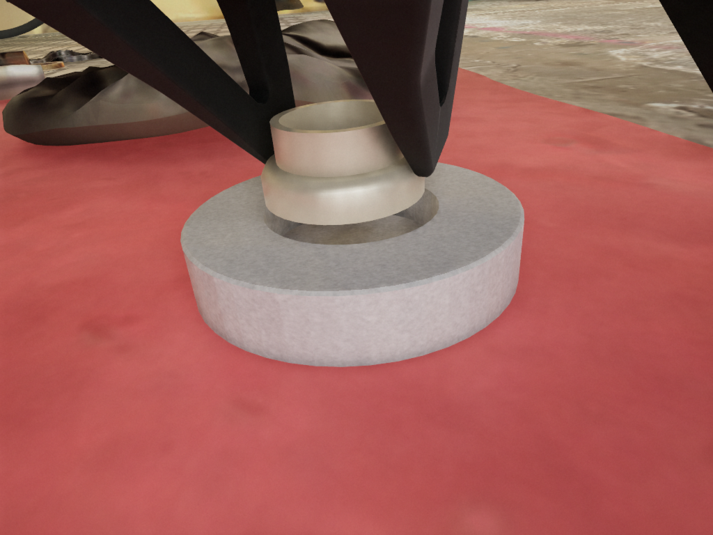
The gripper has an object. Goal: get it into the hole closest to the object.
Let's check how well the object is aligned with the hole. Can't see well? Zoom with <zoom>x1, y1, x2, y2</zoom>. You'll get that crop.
<zoom>130, 0, 510, 380</zoom>
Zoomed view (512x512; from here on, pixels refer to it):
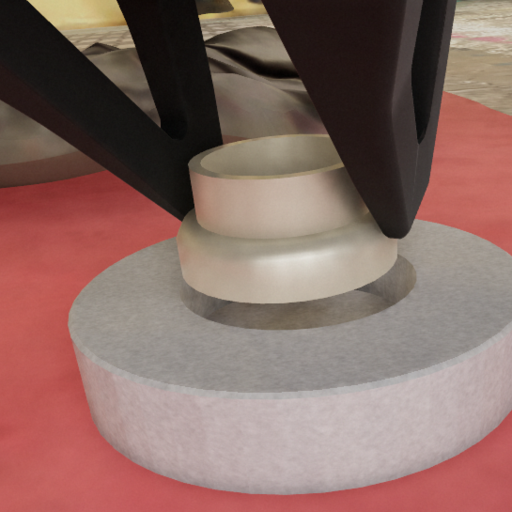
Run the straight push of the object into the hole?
Not yet. Move the object 1.8 mm farther from the camera. Then guide it straight in.
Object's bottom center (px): (289, 257)
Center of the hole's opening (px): (297, 278)
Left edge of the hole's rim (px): (180, 287)
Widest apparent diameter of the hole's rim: 237 px
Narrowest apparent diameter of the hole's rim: 89 px
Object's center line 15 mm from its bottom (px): (281, 172)
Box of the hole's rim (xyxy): [180, 239, 416, 330]
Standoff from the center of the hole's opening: 4.7 mm
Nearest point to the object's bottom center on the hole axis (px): (295, 253)
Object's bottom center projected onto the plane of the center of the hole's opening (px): (291, 282)
